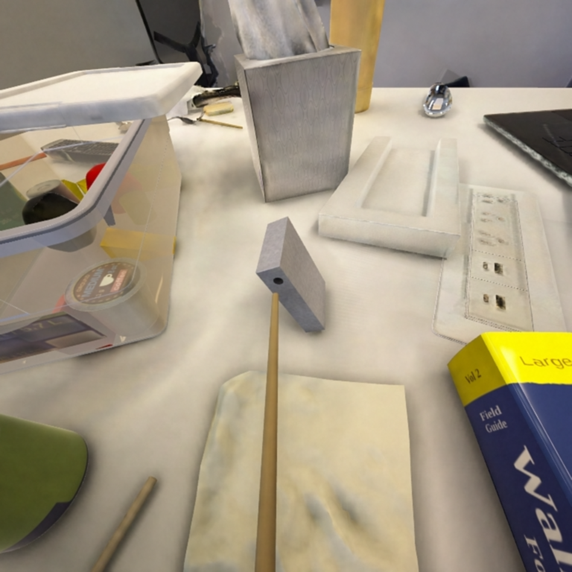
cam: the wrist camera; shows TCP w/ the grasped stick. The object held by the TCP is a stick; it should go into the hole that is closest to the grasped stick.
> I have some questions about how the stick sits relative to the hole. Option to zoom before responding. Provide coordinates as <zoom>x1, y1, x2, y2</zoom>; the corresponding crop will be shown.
<zoom>220, 250, 320, 350</zoom>
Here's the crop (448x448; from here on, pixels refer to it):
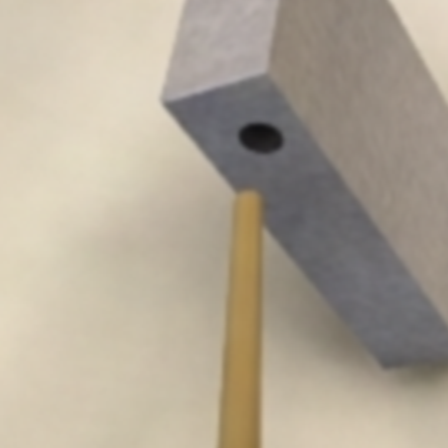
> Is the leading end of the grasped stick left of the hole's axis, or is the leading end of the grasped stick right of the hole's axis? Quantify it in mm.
Left, 0.3 mm
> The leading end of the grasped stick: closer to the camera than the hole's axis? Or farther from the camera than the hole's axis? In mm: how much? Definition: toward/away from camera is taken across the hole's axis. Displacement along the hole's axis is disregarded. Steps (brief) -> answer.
Leading end at [248, 200], hole at [261, 138]
Gap along the axis ≈ 7.7 mm
Pushed straight in, it lands at [255, 154]
Its miss has a component of 16.4 px farther from the camera
Scale that way ≈ 4.92 px/mm
Offset = 16.4 / 4.92 = 3.3 mm
Answer: Farther, 3.3 mm
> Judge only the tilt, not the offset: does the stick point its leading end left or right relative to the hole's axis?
Left
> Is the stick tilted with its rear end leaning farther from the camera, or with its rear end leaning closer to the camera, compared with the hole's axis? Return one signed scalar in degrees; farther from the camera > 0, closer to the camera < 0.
-10
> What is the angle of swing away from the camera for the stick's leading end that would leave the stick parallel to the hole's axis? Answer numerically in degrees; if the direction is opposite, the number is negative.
-10
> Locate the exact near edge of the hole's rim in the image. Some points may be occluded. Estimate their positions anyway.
[263, 123]
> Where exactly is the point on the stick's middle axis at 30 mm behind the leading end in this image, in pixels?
[241, 395]
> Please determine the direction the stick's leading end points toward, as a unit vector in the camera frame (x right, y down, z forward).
[-0.01, -0.66, 0.75]
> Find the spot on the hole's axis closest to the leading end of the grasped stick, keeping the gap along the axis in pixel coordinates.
[253, 185]
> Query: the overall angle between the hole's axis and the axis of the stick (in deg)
11°
